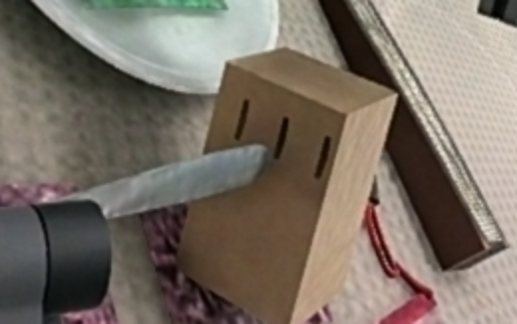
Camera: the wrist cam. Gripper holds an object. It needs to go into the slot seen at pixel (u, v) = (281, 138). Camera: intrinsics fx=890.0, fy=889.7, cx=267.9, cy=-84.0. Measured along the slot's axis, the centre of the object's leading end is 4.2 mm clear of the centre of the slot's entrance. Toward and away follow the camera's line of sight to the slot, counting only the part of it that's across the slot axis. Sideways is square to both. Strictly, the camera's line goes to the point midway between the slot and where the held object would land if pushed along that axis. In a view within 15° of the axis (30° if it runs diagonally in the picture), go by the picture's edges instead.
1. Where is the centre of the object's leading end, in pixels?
[268, 160]
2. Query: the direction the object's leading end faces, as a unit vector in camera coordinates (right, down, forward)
[0.64, 0.05, 0.77]
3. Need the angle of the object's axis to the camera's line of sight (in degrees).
41°
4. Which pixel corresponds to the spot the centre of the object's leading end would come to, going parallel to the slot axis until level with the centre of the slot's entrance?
[275, 157]
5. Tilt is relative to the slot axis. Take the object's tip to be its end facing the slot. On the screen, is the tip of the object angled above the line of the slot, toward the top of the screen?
No
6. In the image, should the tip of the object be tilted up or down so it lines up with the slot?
up
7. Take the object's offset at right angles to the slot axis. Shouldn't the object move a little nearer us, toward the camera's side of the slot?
Yes
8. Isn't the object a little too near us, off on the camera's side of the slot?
No
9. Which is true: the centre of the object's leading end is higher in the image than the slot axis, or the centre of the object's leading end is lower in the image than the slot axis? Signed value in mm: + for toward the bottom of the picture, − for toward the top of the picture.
4.4
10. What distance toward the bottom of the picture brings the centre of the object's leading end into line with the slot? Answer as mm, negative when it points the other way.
-4.4
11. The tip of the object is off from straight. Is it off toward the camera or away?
toward
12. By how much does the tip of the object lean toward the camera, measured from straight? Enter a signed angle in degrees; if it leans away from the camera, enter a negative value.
8°
